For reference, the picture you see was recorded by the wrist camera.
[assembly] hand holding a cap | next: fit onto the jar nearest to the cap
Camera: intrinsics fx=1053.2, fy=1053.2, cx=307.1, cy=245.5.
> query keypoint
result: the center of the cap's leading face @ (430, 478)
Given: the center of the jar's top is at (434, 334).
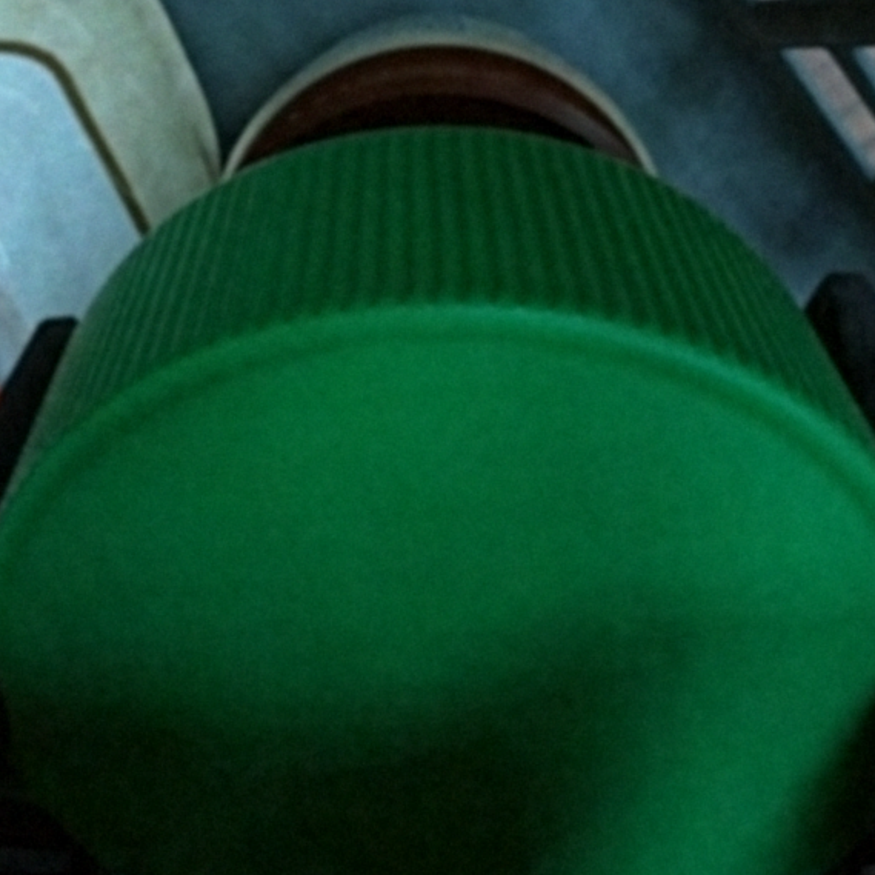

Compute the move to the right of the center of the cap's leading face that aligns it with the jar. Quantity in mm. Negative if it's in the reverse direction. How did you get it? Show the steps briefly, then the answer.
Leading end at (430, 478), jar at (434, 334)
Gap along the axis ≈ 27.4 mm
Pushed straight on, it lands at (429, 368)
Its miss has a component of 5.2 px to the left
Scale that way ≈ 8.86 px/mm
Offset = 5.2 / 8.86 = 0.6 mm
So: +0.6

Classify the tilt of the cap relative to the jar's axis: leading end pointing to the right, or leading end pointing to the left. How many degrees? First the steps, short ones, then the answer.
Leading end at (430, 478)
20 mm back along its center line: (439, 662)
If it were straight, that would be at (431, 607)
The difference has a component of 6.8 px to the right
At about 14.07 px/mm, that's 6.8 / 14.07 = 0.5 mm
Its tail end leans asin(0.5 / 20) = 1° that way, so its leading end points to the left
So: 1° left

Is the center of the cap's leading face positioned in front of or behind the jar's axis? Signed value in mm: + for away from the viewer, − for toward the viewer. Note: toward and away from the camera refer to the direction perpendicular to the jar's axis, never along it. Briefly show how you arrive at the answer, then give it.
Leading end at (430, 478), jar at (434, 334)
Gap along the axis ≈ 27.4 mm
Pushed straight on, it lands at (429, 368)
Its miss has a component of 34.3 px away from the viewer
Scale that way ≈ 8.32 px/mm
Offset = 34.3 / 8.32 = 4.1 mm
So: +4.1

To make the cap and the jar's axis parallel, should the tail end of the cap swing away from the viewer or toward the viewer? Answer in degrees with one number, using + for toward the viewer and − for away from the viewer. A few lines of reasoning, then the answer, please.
Leading end at (430, 478)
20 mm back along its center line: (439, 662)
If it were straight, that would be at (431, 607)
The difference has a component of 60.4 px away from the viewer
At about 12.3 px/mm, that's 60.4 / 12.3 = 4.9 mm
Its tail end leans asin(4.9 / 20) = 14° that way, so its leading end points toward the viewer
So: +14
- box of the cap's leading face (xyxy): [57, 123, 830, 729]
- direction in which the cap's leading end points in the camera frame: [0.07, -0.47, 0.88]
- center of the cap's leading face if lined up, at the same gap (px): (436, 435)
